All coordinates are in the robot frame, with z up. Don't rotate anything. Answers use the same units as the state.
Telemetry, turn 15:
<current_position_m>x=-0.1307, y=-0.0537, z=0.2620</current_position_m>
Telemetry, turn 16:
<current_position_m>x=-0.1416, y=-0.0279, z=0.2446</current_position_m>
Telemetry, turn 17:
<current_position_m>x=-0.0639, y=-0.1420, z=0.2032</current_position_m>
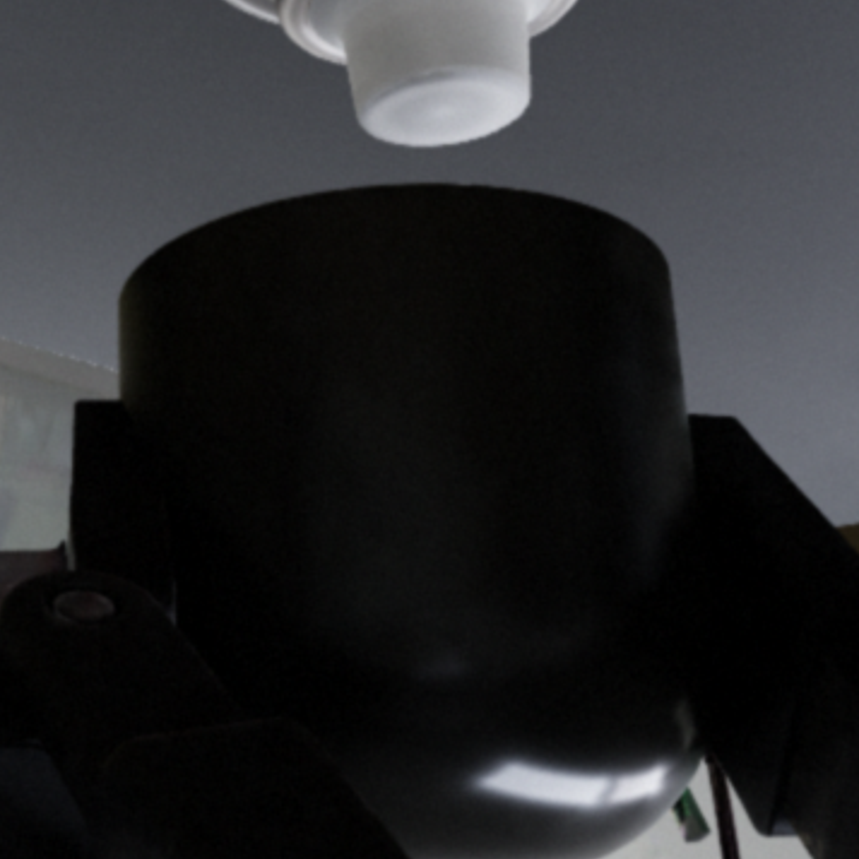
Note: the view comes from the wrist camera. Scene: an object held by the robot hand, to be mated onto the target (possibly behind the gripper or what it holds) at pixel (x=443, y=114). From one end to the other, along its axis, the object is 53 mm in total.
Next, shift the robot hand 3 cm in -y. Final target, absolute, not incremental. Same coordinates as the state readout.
x=-0.0639, y=-0.1720, z=0.2032
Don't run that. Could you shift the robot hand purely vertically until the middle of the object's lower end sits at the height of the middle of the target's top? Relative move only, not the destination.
x=0.0000, y=0.0000, z=-0.0221
